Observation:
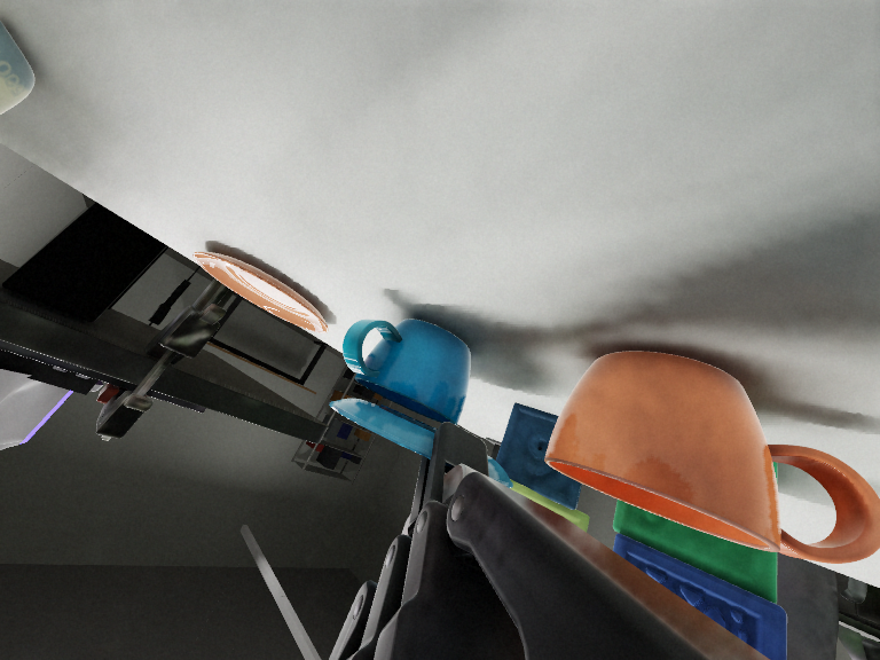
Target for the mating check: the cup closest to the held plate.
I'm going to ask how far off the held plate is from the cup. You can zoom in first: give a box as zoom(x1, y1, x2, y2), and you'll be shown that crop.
zoom(300, 320, 590, 610)
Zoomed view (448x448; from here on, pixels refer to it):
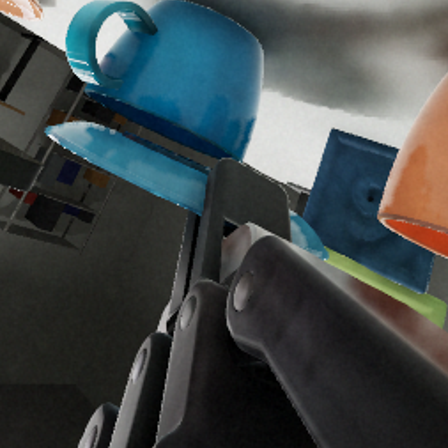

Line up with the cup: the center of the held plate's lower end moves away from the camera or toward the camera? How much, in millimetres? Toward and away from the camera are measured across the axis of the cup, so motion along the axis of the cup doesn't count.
Can't tell exactly from this view: somewhere between 7.0 mm toward and 18.0 mm away. I'd look again from closer, or from another side.

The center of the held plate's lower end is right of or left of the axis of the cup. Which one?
Right

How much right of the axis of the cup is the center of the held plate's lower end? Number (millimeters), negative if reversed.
15.0

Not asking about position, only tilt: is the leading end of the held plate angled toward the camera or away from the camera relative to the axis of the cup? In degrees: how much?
Toward, 4°

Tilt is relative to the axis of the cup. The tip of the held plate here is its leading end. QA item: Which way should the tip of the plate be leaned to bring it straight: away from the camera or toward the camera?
The tip should be leaned 4° away from the camera.

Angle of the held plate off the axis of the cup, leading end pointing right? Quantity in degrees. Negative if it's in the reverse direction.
-1
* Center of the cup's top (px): (162, 128)
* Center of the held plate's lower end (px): (195, 162)
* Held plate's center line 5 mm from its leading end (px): (189, 176)
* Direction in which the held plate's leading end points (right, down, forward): [0.39, -0.88, 0.28]
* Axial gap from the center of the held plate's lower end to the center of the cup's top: 5.2 mm
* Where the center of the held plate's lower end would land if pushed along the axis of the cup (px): (201, 147)
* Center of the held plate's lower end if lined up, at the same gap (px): (155, 143)
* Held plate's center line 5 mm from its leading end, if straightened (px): (189, 176)
